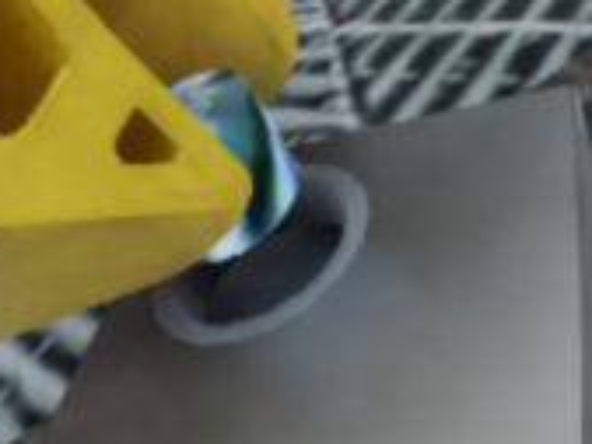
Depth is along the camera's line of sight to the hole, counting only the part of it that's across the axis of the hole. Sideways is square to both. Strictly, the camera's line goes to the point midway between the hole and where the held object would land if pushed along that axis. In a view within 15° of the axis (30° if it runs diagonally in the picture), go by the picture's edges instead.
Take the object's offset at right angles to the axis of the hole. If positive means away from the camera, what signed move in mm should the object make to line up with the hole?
-2 mm
